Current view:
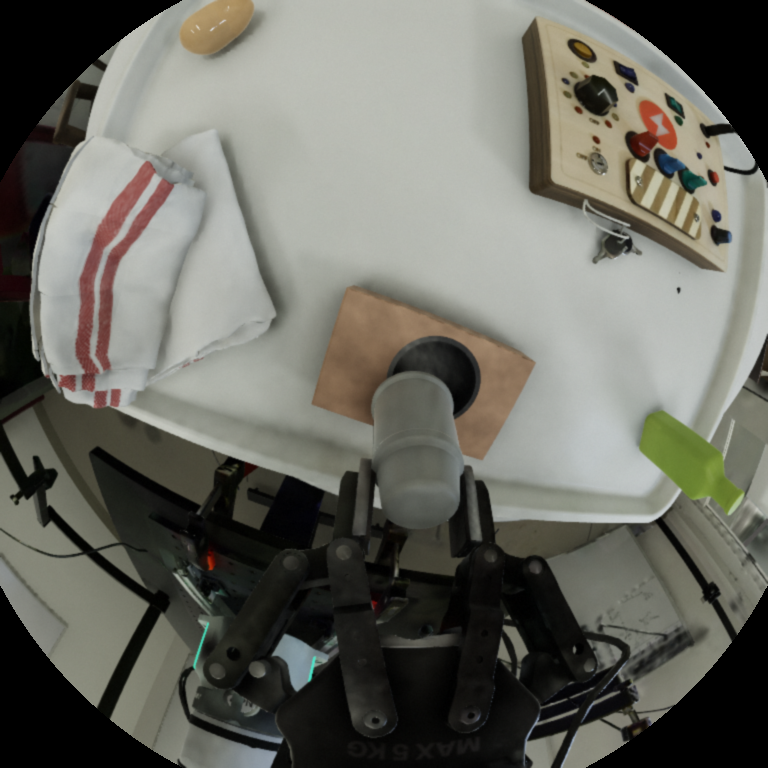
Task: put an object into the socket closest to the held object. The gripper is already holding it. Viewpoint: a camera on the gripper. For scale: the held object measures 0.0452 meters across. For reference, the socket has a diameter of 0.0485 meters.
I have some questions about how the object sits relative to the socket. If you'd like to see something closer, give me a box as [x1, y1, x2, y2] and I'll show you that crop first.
[230, 240, 550, 560]
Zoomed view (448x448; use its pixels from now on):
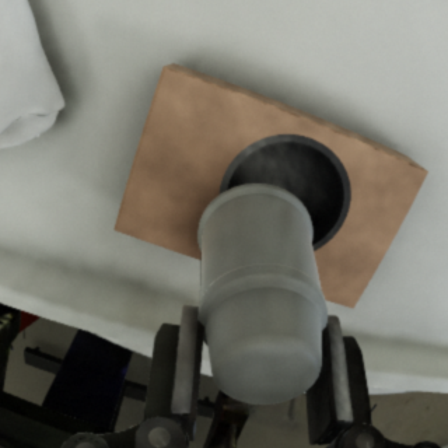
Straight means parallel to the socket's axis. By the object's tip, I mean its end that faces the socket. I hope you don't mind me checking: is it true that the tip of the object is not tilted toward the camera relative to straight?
No
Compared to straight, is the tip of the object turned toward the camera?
Yes
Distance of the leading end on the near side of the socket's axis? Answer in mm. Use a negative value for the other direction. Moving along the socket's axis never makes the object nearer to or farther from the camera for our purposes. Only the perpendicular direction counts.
-8.2
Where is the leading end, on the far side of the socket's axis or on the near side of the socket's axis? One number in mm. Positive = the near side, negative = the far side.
-8.2
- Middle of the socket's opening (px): [286, 199]
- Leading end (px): [255, 233]
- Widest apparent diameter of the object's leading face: 113 px
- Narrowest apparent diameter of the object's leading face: 96 px
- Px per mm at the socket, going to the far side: 2.3
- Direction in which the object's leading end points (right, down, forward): [0.03, -0.47, 0.88]
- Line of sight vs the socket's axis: 22.1°
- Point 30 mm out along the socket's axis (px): [295, 231]
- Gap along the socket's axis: 8.9 mm
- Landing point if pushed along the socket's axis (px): [254, 224]
